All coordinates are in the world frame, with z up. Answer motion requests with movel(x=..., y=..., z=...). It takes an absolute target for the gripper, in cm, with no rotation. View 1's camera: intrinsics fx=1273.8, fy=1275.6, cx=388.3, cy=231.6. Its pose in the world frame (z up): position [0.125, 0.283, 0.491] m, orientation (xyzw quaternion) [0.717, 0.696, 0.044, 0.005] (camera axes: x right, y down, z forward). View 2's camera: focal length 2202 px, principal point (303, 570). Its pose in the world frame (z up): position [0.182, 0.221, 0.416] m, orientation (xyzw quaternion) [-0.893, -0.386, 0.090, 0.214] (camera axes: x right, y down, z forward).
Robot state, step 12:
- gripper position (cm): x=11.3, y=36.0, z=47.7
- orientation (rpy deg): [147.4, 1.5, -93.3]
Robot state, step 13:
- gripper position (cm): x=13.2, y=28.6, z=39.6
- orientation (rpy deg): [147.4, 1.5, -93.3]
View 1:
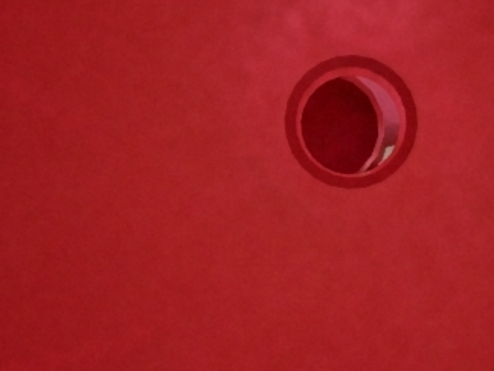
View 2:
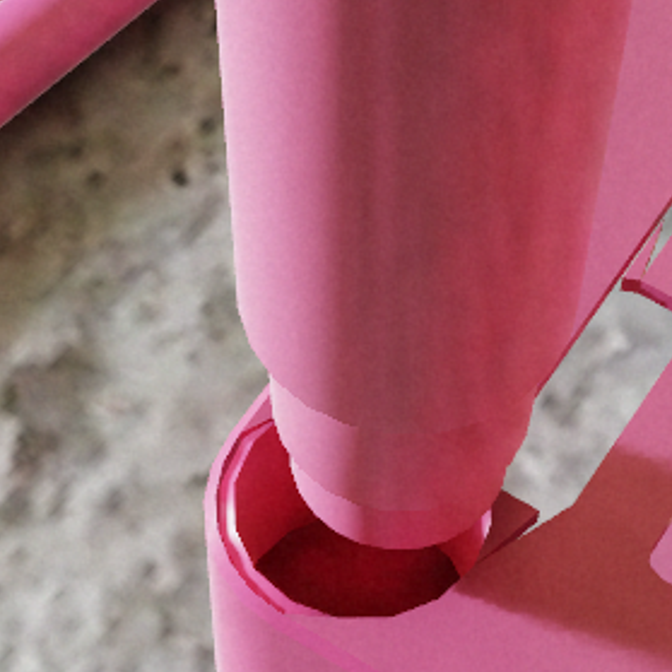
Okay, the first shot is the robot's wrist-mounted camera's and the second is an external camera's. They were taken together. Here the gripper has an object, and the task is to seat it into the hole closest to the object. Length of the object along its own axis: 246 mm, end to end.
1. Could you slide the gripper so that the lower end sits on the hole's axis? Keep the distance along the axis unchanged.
movel(x=13.2, y=28.2, z=39.6)

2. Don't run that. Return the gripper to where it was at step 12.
movel(x=11.3, y=36.0, z=47.7)
